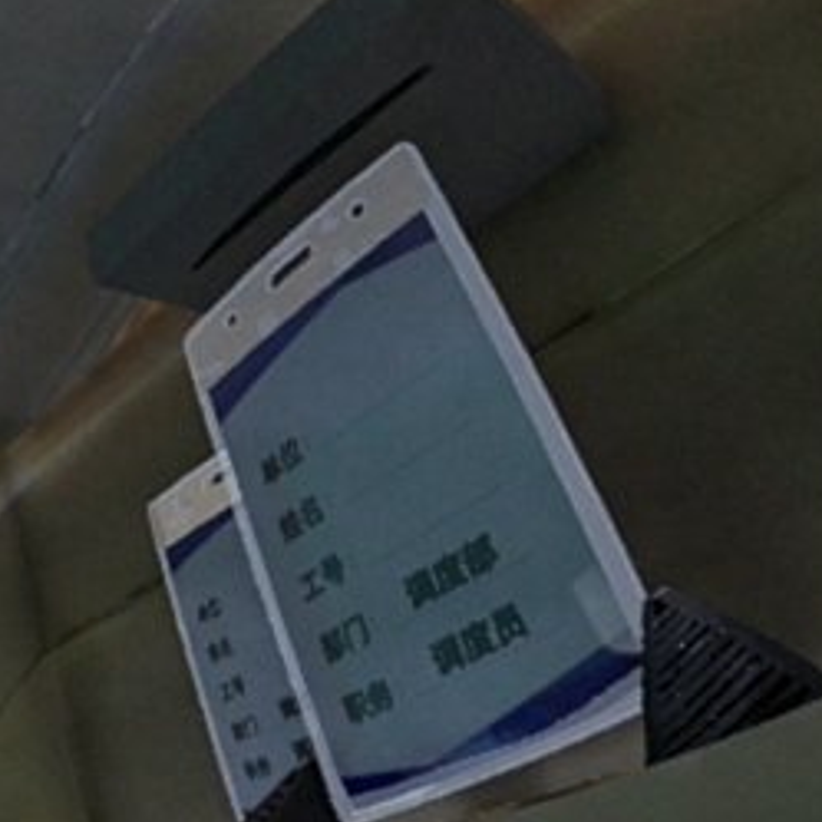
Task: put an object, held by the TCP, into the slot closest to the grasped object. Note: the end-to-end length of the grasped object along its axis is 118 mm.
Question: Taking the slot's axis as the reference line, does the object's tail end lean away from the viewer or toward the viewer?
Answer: toward
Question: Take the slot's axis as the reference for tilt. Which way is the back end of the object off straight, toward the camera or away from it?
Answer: Toward the camera, by 3.0°.
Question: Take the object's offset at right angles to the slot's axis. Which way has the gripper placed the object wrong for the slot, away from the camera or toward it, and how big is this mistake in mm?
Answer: Away from the camera, 9.2 mm.
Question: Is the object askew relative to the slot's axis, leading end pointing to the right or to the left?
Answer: left
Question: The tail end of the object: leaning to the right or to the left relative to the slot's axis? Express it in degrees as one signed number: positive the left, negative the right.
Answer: -1.6
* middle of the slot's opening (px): [297, 172]
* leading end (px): [283, 244]
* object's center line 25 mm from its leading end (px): [319, 335]
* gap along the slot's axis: 10.3 mm
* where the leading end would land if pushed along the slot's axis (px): [270, 208]
